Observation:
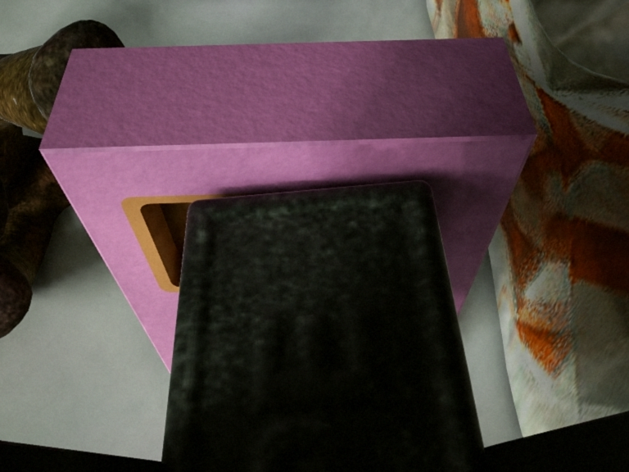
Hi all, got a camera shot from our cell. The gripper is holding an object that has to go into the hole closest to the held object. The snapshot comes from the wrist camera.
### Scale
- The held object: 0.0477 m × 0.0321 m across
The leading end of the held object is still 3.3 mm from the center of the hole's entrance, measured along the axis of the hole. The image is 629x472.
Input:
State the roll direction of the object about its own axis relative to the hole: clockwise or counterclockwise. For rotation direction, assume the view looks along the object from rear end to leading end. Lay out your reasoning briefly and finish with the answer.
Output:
Across its leading end, its midline runs from (206, 240) to (424, 222)
Matched to the hole, that would run from (205, 235) to (423, 227)
So it's rolled about 5° counterclockwise
Final answer: counterclockwise
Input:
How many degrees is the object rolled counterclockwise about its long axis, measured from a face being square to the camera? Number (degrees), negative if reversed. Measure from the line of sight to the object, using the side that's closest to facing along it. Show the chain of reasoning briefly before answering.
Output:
Across its leading end, its midline runs from (206, 240) to (424, 222)
Square to the camera, that would run from (205, 237) to (423, 226)
So it's rolled about 3° counterclockwise
Final answer: +3
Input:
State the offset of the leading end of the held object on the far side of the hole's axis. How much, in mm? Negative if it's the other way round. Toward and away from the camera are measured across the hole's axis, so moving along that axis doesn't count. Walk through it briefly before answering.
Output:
Leading end at (314, 231), hole at (265, 247)
Gap along the axis ≈ 3.3 mm
Pushed straight in, it lands at (314, 219)
Its miss has a component of 27.4 px closer to the camera
Scale that way ≈ 2.53 px/mm
Offset = 27.4 / 2.53 = 10.8 mm
Final answer: -10.8
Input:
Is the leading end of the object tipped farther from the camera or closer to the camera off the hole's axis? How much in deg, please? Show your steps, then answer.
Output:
Leading end at (314, 231)
30 mm back along its center line: (321, 363)
If it were straight, that would be at (319, 363)
The difference has a component of 0.6 px farther from the camera
At about 2.09 px/mm, that's 0.6 / 2.09 = 0.3 mm
Its rear end leans asin(0.3 / 30) = 1° that way, so its leading end points closer to the camera
Final answer: 1 deg closer
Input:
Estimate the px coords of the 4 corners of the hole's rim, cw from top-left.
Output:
(137, 203), (380, 196), (368, 281), (173, 287)
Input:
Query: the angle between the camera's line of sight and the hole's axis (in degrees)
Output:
56
